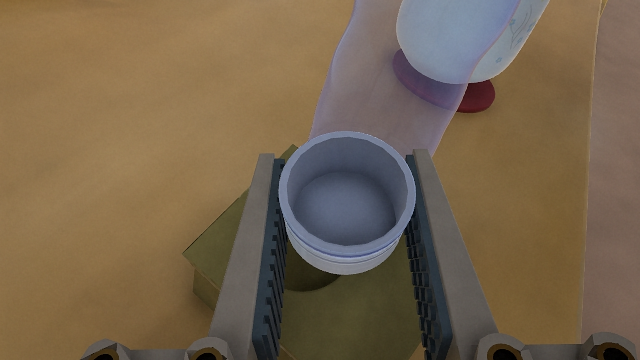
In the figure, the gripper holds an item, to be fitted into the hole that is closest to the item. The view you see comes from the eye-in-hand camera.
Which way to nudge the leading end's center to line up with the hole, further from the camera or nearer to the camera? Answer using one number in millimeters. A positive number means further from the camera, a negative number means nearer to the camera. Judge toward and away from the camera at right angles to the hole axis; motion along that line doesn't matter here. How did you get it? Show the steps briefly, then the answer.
Leading end at (343, 219), hole at (302, 238)
Gap along the axis ≈ 29.7 mm
Pushed straight in, it lands at (338, 251)
Its miss has a component of 11.6 px nearer to the camera
Scale that way ≈ 2.74 px/mm
Offset = 11.6 / 2.74 = 4.2 mm
Answer: 4.2

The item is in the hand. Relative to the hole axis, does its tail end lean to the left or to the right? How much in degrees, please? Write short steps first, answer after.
Leading end at (343, 219)
20 mm back along its center line: (346, 189)
If it were straight, that would be at (347, 190)
The difference has a component of 0.9 px to the left
At about 4.03 px/mm, that's 0.9 / 4.03 = 0.2 mm
Its tail end leans asin(0.2 / 20) = 1° that way, so its leading end points to the right
Answer: left, 1 degree

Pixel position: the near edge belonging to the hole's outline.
(300, 291)

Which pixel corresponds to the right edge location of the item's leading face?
(400, 221)

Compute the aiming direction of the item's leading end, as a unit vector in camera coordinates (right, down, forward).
[0.00, 0.46, 0.89]
